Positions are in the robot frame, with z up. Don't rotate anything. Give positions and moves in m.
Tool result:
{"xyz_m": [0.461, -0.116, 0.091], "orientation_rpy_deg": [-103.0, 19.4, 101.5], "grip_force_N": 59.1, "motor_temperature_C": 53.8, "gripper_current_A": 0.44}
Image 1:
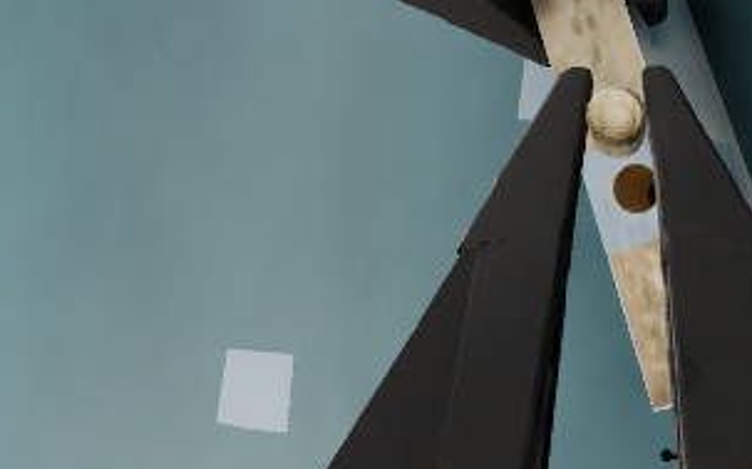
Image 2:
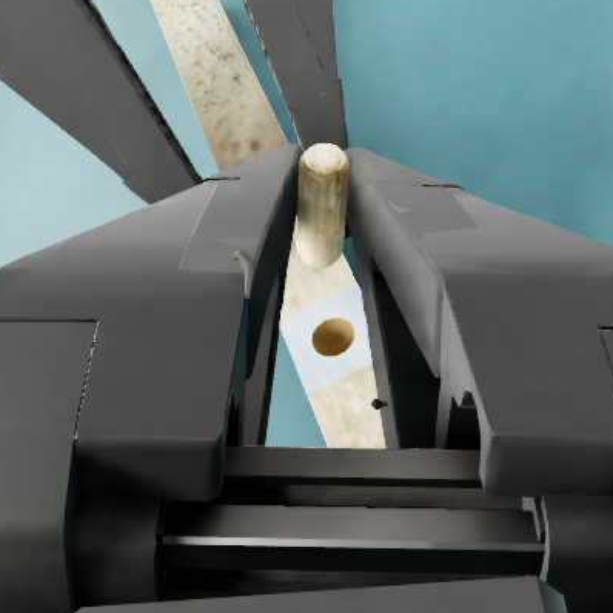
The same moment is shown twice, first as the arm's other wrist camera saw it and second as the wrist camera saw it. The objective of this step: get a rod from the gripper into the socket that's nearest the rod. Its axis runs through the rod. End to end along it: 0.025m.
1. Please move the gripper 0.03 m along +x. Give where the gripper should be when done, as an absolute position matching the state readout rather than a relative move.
[0.491, -0.116, 0.091]
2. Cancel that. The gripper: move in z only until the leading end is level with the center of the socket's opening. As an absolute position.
[0.461, -0.116, 0.076]
